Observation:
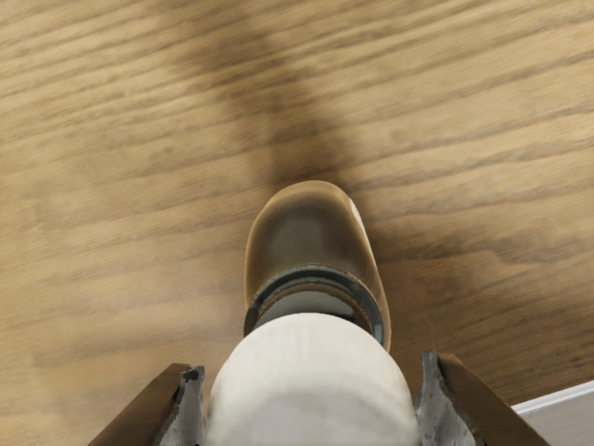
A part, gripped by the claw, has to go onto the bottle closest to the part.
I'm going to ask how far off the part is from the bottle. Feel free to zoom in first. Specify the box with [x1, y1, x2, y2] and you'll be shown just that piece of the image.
[180, 186, 440, 446]
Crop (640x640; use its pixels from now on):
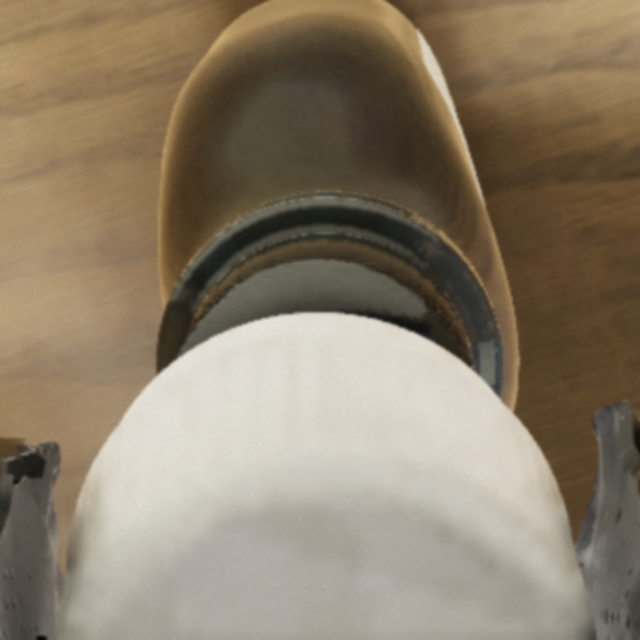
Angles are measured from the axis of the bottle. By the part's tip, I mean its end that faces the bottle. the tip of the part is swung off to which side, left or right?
left
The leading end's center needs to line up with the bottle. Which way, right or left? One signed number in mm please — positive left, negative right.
0.6
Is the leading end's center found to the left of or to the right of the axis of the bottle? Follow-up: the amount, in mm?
0.6 mm right
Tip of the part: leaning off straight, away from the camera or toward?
Toward
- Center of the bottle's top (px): (319, 429)
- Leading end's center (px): (316, 519)
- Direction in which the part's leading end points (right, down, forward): [-0.01, -0.21, 0.98]
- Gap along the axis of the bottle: 15.6 mm
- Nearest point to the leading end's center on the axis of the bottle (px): (308, 511)
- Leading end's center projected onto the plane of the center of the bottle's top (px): (327, 435)
